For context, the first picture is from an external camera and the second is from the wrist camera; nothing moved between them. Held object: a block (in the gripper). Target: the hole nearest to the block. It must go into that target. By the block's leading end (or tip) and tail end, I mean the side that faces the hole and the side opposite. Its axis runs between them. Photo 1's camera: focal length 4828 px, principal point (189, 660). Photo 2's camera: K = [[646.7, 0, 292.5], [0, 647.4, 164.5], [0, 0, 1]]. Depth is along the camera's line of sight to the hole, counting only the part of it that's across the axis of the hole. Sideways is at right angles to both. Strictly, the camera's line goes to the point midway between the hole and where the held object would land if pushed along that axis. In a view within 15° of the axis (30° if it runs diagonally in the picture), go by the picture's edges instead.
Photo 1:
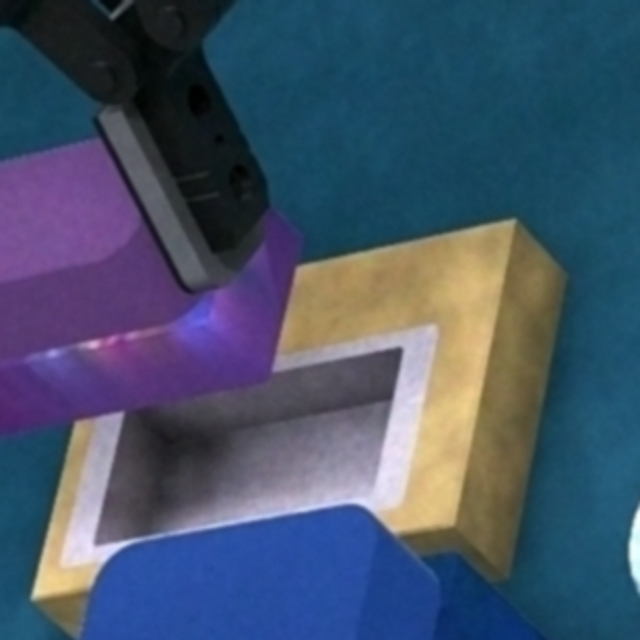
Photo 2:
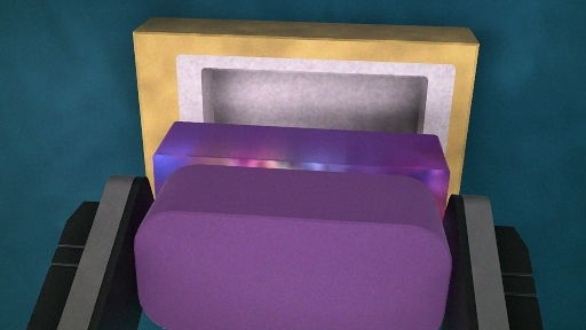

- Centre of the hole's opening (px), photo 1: (246, 447)
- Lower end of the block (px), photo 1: (147, 337)
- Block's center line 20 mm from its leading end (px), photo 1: (82, 276)
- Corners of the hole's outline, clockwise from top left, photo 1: (126, 402), (404, 345), (373, 495), (91, 547)
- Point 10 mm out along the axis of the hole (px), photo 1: (216, 418)
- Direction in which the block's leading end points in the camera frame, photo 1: [0.57, 0.49, 0.66]
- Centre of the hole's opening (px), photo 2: (311, 126)
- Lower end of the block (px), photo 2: (302, 188)
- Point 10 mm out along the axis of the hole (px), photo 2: (309, 140)
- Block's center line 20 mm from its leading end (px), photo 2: (296, 230)
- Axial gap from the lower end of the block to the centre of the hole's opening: 33.2 mm
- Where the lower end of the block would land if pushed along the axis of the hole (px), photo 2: (311, 135)
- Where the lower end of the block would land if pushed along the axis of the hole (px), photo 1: (249, 434)
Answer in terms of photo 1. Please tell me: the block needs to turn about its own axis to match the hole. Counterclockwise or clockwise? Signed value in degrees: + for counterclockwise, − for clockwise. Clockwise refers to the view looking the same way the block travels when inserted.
1
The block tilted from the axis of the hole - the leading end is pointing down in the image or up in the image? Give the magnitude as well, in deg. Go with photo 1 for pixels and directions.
1 deg up
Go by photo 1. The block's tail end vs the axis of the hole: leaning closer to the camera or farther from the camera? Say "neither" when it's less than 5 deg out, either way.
neither
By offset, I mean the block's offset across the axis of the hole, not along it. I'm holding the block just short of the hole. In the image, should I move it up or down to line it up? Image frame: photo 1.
down
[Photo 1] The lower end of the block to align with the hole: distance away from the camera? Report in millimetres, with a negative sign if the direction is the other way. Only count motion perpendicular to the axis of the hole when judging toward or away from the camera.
-1.9
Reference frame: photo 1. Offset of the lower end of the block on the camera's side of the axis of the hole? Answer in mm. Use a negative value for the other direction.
-1.9
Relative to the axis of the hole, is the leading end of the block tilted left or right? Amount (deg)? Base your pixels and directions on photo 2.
1 deg left
